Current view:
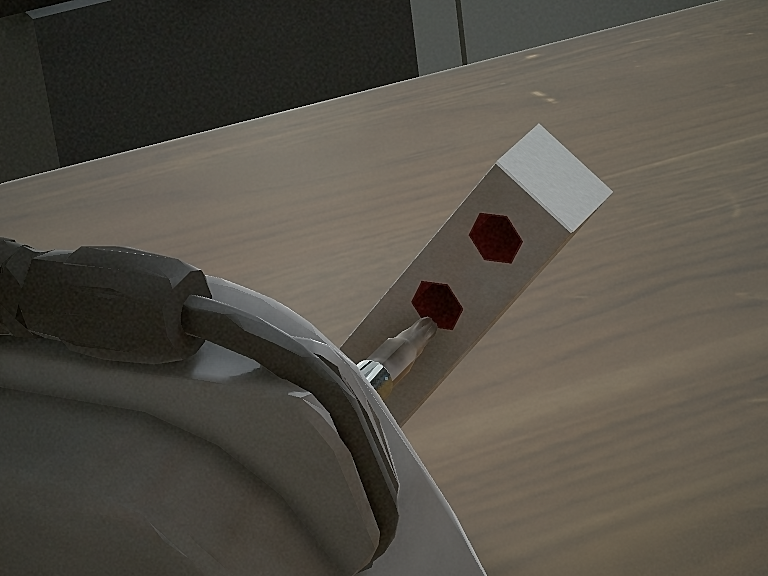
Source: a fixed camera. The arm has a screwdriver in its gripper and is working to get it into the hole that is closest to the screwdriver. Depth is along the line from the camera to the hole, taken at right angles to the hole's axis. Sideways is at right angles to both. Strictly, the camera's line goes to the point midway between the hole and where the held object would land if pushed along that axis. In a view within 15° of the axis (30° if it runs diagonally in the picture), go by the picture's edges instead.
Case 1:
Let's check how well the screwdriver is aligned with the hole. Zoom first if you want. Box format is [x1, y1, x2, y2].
[340, 240, 490, 390]
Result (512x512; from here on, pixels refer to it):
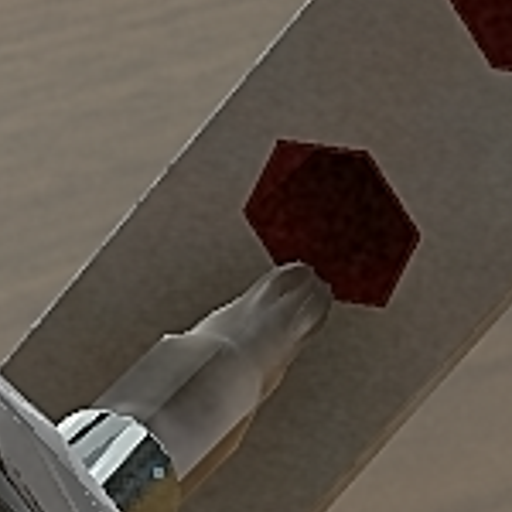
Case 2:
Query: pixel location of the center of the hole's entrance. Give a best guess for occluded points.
[331, 223]
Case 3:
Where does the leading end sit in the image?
[311, 284]
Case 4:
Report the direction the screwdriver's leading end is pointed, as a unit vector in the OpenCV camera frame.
[0.46, -0.42, 0.78]
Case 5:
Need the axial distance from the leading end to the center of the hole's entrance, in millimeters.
3.7
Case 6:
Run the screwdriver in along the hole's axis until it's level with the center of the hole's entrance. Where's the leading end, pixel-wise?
[339, 256]
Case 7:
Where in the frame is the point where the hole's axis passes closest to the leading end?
[303, 250]
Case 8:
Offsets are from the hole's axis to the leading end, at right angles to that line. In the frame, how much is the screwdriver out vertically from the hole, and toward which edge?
1.7 mm, toward the bottom edge
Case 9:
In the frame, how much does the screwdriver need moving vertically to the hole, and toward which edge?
1.7 mm, toward the top edge
